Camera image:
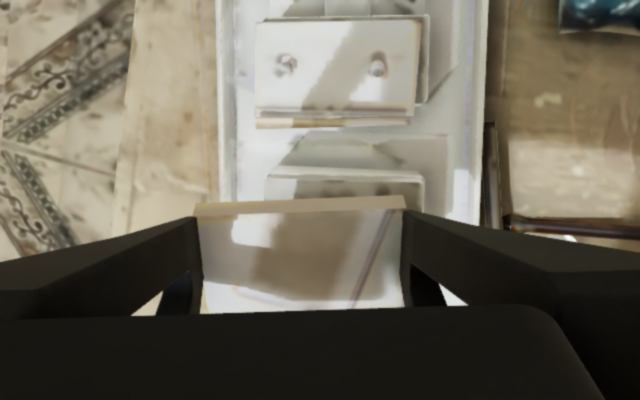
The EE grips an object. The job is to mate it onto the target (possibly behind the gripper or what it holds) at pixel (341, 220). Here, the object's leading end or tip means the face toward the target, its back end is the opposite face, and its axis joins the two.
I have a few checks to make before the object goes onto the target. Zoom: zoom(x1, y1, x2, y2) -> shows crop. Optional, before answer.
zoom(110, 70, 440, 400)
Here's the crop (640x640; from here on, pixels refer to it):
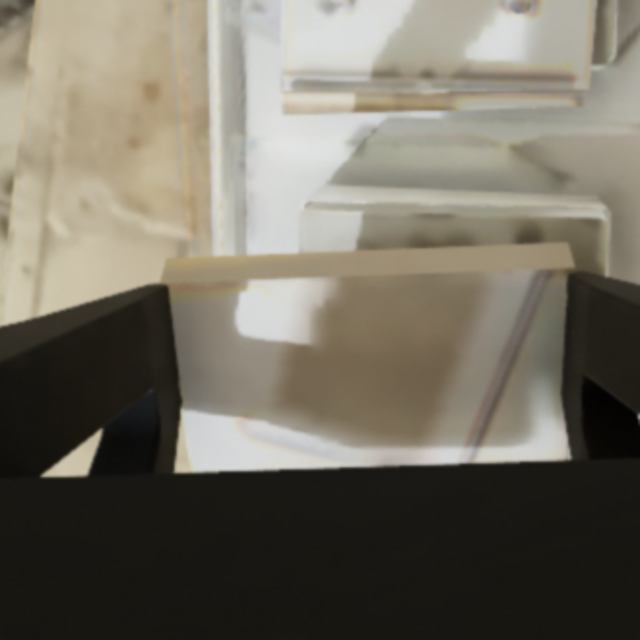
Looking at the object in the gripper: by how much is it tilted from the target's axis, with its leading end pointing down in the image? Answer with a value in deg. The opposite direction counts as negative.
-22.2
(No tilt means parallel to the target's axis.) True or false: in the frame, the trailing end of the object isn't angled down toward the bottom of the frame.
False
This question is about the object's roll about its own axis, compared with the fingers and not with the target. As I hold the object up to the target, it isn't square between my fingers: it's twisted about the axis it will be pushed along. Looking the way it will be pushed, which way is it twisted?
Counterclockwise
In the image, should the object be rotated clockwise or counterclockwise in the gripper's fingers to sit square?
clockwise
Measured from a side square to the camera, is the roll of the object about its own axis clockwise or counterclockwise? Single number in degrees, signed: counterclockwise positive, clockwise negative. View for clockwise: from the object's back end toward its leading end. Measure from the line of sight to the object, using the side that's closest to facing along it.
3.1
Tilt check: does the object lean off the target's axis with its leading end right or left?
left
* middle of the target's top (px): [449, 290]
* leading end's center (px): [374, 344]
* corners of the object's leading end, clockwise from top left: [166, 258], [568, 236], [563, 422], [200, 442]
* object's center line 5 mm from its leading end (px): [375, 369]
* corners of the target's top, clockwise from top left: [295, 208], [612, 216], [607, 375], [297, 360]
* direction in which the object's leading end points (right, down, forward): [-0.03, -0.53, 0.85]
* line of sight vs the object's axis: 36.4°
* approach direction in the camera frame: [0.18, -0.17, 0.97]
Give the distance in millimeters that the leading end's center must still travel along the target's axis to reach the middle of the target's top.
Can't tell exactly from nearly end-on: about 24 to 43 mm. A side view would help.
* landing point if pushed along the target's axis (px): [419, 291]
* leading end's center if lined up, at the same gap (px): [411, 344]
